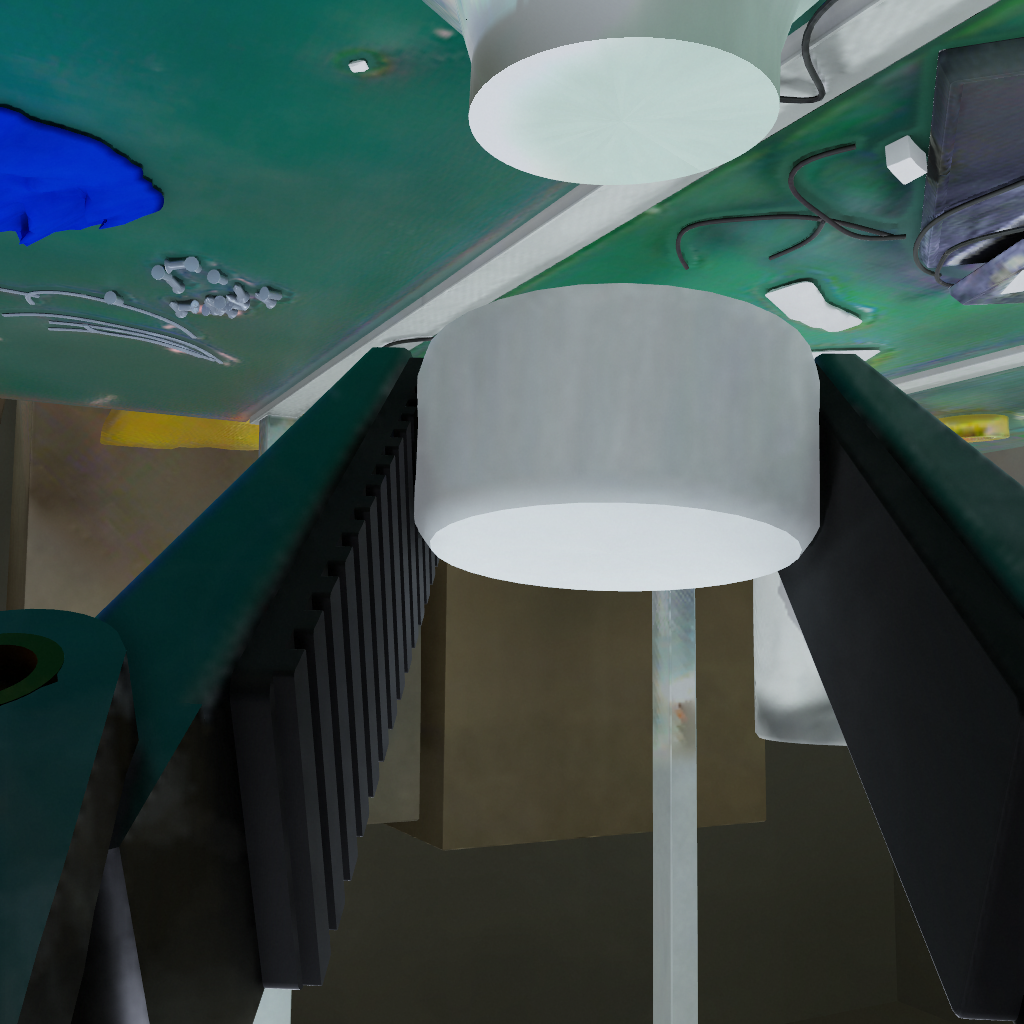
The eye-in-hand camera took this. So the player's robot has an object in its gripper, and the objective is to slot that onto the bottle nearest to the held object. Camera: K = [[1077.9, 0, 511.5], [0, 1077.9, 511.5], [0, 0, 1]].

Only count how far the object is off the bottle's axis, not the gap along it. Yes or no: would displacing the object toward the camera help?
No

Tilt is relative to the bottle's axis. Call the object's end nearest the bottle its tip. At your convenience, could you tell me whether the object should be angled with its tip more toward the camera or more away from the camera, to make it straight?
Toward

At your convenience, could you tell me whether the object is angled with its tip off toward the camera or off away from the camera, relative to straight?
Away

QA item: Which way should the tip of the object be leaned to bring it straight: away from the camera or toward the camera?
The tip should be leaned 9° toward the camera.

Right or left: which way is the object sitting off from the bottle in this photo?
left
